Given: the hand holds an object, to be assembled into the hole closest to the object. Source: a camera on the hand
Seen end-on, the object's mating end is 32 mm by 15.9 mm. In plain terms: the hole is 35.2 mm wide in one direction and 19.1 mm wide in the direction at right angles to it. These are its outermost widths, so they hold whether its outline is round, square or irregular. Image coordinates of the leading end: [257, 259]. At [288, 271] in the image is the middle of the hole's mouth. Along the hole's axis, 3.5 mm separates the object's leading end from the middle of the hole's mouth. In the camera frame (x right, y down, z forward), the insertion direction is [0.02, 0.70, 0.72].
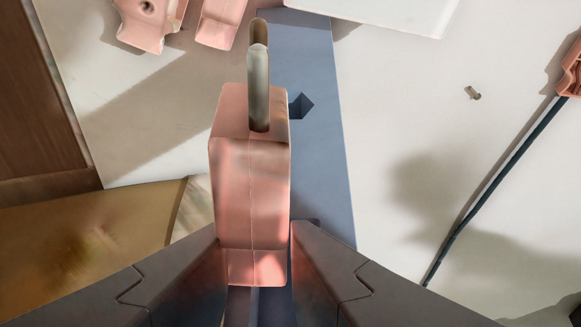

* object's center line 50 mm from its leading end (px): [255, 79]
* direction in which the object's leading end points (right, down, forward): [-0.03, 0.86, 0.51]
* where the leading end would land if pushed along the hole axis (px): [257, 266]
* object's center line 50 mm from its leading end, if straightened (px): [238, 112]
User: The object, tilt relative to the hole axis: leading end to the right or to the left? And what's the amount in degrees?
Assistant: left, 4°
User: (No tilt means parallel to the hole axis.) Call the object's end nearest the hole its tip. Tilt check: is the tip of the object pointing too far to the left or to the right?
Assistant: left
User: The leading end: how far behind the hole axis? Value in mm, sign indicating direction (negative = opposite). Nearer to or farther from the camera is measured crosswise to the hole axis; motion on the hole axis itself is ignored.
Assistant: 2.2
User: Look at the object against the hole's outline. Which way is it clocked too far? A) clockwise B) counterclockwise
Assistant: B
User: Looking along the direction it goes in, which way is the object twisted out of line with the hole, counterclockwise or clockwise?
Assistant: It's twisted 2° counterclockwise out of line.
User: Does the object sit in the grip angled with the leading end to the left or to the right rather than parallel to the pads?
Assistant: left
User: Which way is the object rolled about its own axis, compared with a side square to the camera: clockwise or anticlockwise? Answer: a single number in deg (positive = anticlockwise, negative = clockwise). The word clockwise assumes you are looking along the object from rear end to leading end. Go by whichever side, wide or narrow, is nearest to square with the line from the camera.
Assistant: -2
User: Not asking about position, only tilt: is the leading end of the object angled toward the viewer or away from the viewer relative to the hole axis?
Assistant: toward
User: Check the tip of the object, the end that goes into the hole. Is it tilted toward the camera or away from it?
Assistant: Toward the camera
